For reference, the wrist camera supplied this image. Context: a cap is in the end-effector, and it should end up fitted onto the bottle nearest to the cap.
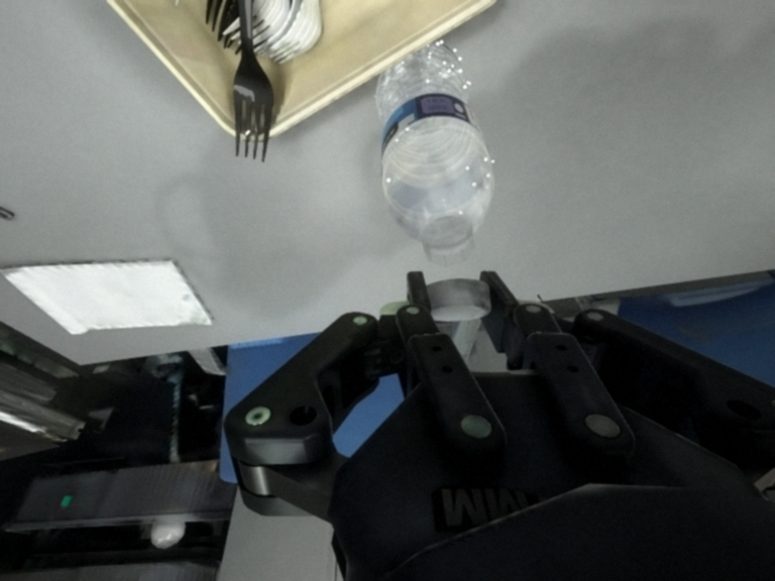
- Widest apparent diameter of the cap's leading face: 68 px
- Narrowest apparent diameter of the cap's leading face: 19 px
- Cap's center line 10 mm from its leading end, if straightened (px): [457, 306]

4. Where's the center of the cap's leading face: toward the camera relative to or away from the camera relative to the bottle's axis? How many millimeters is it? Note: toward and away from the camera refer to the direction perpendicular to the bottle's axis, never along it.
Away, 4.5 mm

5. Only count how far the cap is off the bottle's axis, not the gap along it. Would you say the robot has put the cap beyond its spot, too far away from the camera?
Yes
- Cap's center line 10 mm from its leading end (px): [455, 310]
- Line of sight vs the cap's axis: 73°

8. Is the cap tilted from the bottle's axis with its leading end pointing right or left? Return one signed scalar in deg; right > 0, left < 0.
5

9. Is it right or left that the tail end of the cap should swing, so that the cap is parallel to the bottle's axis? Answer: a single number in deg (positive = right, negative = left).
5
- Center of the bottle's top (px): [449, 249]
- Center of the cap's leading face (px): [454, 288]
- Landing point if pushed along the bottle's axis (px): [448, 256]
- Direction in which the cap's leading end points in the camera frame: [-0.02, -0.96, 0.29]

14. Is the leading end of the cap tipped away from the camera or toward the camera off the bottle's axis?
Toward

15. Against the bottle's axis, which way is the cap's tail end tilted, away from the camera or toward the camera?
Away
